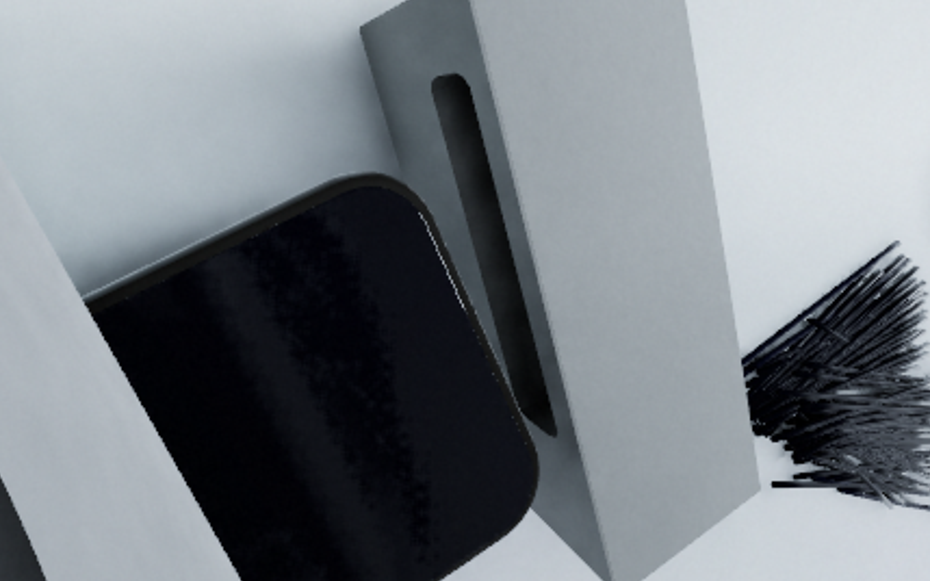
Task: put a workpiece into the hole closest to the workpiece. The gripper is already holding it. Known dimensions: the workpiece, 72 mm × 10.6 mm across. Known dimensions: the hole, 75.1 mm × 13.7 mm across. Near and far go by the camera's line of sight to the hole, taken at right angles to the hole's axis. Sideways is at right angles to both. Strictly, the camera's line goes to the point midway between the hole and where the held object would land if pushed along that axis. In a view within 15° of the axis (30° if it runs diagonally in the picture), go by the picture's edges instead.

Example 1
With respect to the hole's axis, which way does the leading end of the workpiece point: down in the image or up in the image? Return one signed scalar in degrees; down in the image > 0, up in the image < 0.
-3
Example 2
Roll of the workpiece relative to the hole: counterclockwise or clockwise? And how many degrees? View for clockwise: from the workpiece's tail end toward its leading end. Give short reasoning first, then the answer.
Across its leading end, its midline runs from [413, 183] to [536, 456]
Matched to the hole, that would run from [421, 185] to [526, 446]
So it's rolled about 7° counterclockwise
Final answer: Counterclockwise, 7 degrees
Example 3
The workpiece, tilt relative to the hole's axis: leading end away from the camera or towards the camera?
Towards
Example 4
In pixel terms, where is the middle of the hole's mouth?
[495, 265]
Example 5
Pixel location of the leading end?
[477, 325]
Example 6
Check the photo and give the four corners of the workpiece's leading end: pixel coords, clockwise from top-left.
[405, 184], [423, 183], [550, 469], [523, 445]
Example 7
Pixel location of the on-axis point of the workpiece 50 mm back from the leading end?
[224, 472]
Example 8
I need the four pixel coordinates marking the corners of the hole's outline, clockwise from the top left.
[427, 78], [465, 70], [560, 444], [518, 411]
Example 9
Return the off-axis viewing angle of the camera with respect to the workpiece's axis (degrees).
74 degrees
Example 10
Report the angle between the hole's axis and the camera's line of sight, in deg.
63 degrees
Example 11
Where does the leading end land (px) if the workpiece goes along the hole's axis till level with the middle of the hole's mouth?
[518, 305]
